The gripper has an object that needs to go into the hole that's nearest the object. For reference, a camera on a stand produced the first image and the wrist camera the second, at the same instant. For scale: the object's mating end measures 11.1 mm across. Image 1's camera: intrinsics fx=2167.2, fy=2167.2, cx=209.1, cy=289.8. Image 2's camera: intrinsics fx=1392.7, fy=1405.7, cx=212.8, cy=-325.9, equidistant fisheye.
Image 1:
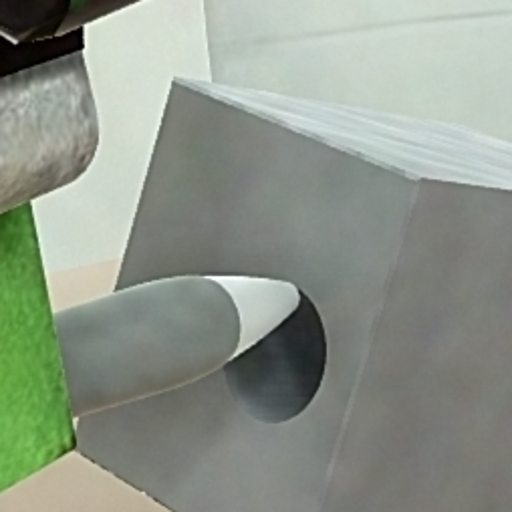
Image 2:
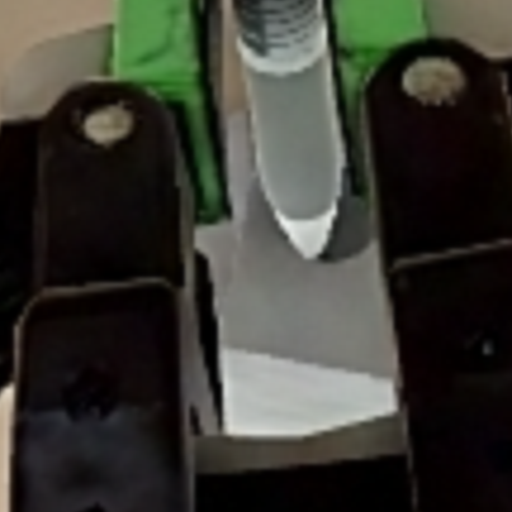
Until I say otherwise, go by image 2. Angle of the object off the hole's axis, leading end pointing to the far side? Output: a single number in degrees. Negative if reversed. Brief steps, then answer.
Leading end at [311, 248]
50 mm back along its center line: [282, 41]
If it were straight, that would be at [357, 110]
The difference has a component of 49.0 px to the far side
At about 7.51 px/mm, that's 49.0 / 7.51 = 6.5 mm
Its back end leans asin(6.5 / 50) = 7° that way, so its leading end points to the near side
Answer: -7
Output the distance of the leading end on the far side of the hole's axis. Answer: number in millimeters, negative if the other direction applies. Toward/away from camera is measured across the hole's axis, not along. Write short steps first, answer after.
Image 2: leading end at [311, 248], hole at [329, 212]
Image 1: leading end at [287, 296], hole at [273, 352]
Let g be the gap along the axis, d the offset away from image 2's camera, and s the offset to the right in image 2
s ≈ -0.8 mm
In image 2 it looks -6.0 mm out along the axis: 0.37 g + 0.93 d = -6.0
In image 1 it looks -1.3 mm out along the axis: 0.68 g + 0.32 d + 0.66 s = -1.3
Solving: g = 2.3 mm, d = -7.4 mm
Answer: -7.4
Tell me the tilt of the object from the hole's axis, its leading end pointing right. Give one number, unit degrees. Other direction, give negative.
13
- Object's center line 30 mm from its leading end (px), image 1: [120, 348]
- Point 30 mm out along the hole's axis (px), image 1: [74, 343]
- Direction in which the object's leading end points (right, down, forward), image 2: [0.12, 0.80, 0.59]
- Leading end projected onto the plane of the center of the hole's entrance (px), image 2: [309, 253]
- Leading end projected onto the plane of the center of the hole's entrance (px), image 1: [302, 297]
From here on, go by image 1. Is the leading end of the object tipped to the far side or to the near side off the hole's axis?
Far side
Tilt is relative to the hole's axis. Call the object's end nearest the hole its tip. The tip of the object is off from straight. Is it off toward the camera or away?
away
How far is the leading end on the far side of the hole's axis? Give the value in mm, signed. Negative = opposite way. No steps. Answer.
-3.9
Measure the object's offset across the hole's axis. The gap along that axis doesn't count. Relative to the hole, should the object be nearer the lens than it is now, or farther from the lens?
Farther
